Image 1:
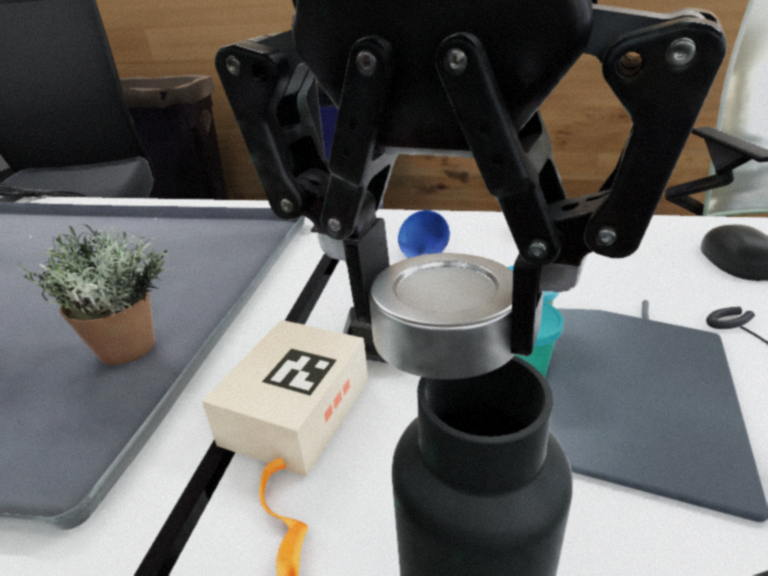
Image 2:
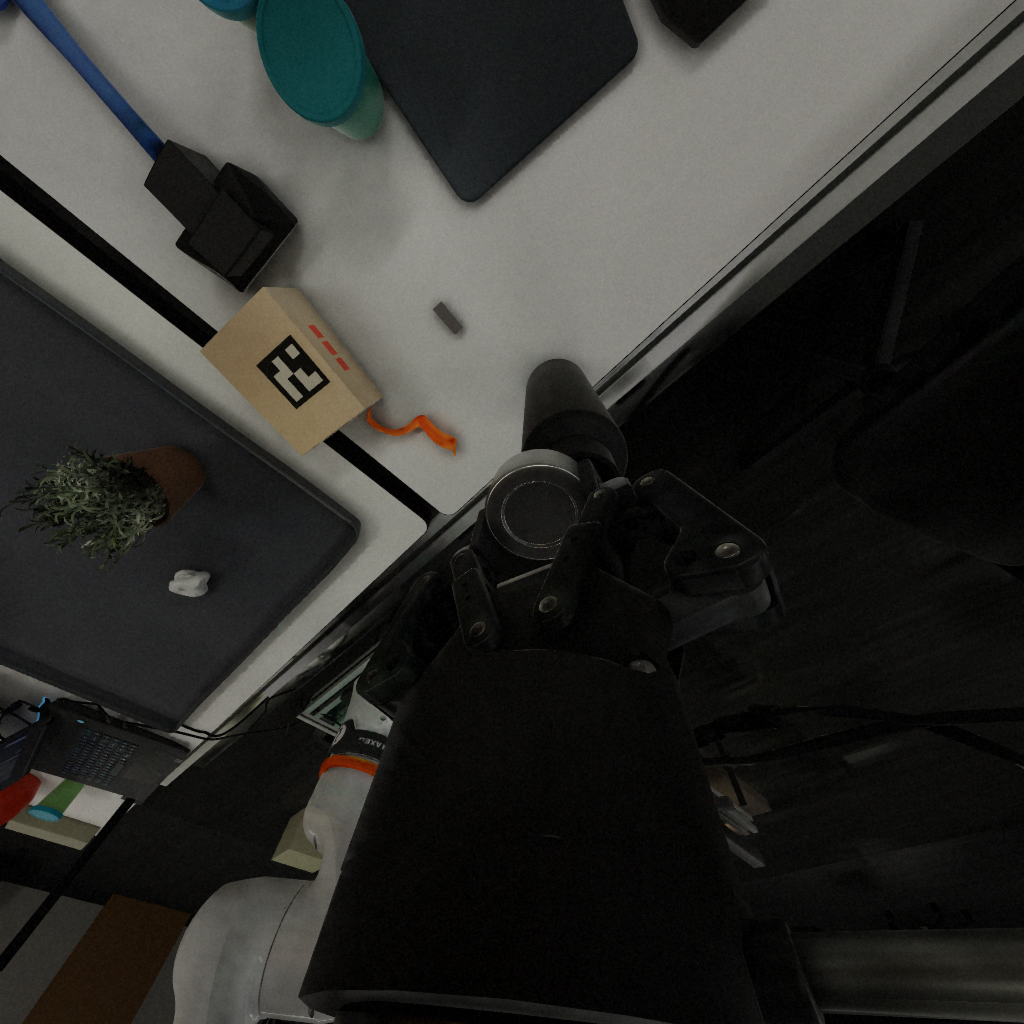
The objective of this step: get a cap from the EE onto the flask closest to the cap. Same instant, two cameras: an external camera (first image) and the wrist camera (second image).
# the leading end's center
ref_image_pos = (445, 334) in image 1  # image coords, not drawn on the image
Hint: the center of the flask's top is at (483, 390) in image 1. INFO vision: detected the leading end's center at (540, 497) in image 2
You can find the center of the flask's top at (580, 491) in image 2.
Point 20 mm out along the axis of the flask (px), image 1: (486, 347)
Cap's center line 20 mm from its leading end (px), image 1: (445, 288)
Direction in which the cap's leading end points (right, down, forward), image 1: [0.07, 0.87, 0.48]
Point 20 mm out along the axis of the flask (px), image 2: (584, 508)
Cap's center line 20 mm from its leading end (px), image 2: (539, 514)
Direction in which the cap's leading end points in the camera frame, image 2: [0.10, -0.48, 0.87]
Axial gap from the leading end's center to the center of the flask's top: 11.1 mm
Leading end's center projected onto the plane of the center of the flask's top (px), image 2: (540, 488)
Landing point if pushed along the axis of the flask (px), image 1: (445, 356)

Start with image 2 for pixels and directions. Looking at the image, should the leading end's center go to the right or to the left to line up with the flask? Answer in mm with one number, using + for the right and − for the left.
+22.7

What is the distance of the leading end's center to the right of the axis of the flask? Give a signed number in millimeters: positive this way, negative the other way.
-22.7

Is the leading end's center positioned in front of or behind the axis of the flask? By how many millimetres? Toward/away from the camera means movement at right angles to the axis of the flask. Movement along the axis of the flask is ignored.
In front, 5.9 mm

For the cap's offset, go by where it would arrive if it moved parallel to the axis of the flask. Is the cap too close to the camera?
Yes.

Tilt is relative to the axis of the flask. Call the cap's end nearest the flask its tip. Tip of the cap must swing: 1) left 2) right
1

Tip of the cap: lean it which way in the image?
Left

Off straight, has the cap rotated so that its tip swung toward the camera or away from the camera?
Away from the camera

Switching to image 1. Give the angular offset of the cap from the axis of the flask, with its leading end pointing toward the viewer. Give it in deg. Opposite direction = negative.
+4
